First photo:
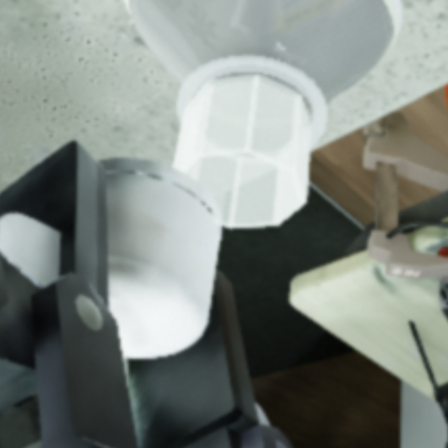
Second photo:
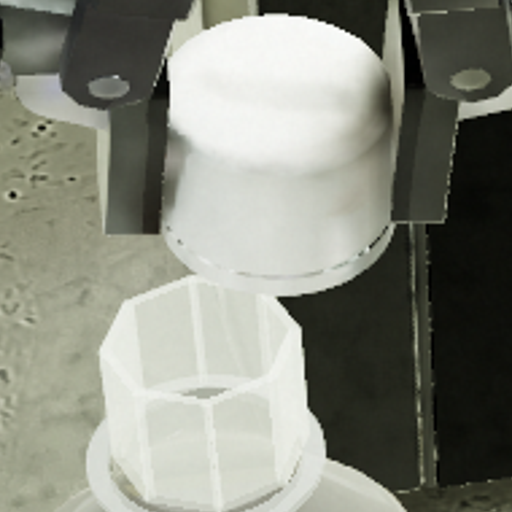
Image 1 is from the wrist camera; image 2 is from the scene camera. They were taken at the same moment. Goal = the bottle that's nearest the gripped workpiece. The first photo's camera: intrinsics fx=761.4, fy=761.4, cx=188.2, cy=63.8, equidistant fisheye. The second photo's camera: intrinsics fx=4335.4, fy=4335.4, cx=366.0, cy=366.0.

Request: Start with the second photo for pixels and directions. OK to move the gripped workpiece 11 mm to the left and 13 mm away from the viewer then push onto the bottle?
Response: Not yet. That move goes the wrong way. Tilt the gripped workpiece's tail end 3° to the left and 3° away from the viewer, pivoting on its leading end. Shift the gripped workpiece 11 mm to the left and 13 mm toward the viewer. Then push it straight on.

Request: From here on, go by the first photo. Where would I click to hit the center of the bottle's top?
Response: (238, 191)

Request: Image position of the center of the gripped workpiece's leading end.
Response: (139, 214)

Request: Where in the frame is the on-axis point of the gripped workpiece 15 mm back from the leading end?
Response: (122, 280)

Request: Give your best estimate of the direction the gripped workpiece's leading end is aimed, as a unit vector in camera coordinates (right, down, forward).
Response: [0.15, -0.63, 0.76]

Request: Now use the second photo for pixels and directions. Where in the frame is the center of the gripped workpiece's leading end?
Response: (276, 216)

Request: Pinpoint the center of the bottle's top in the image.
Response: (200, 339)

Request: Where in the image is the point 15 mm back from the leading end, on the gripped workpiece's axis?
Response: (275, 130)

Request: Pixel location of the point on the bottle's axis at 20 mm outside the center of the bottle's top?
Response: (189, 222)

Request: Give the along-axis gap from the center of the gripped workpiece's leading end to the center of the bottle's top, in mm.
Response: 9

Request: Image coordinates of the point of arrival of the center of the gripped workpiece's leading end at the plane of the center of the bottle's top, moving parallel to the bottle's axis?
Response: (280, 266)

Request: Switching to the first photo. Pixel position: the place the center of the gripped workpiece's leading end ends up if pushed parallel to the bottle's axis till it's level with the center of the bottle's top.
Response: (147, 178)

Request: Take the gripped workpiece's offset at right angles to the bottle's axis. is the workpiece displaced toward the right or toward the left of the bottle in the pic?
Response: toward the left

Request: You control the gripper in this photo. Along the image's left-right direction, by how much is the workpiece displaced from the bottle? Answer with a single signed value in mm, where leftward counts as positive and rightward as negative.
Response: +17 mm
